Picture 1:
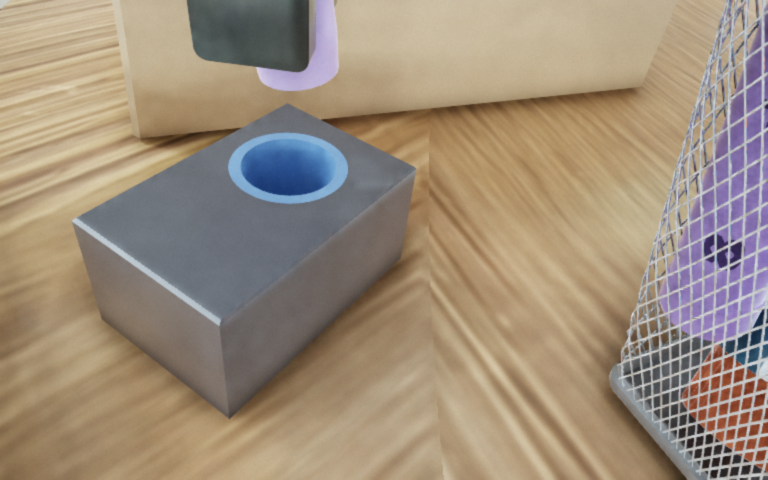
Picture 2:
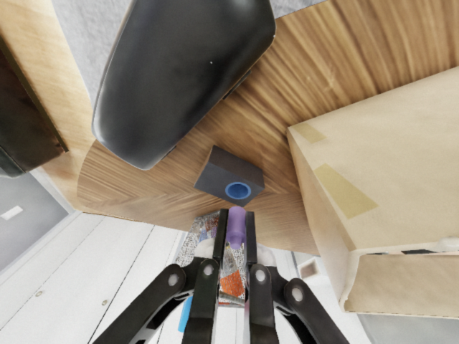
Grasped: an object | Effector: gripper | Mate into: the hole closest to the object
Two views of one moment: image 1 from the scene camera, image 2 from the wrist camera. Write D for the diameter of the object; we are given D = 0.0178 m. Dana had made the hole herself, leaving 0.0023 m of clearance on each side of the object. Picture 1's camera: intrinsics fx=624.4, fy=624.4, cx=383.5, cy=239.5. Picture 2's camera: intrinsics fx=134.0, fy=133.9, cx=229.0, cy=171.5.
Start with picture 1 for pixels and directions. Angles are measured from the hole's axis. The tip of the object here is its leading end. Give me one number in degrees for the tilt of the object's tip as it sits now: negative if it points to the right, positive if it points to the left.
-9°

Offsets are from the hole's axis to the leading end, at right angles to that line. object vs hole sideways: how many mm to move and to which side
2.0 mm, left
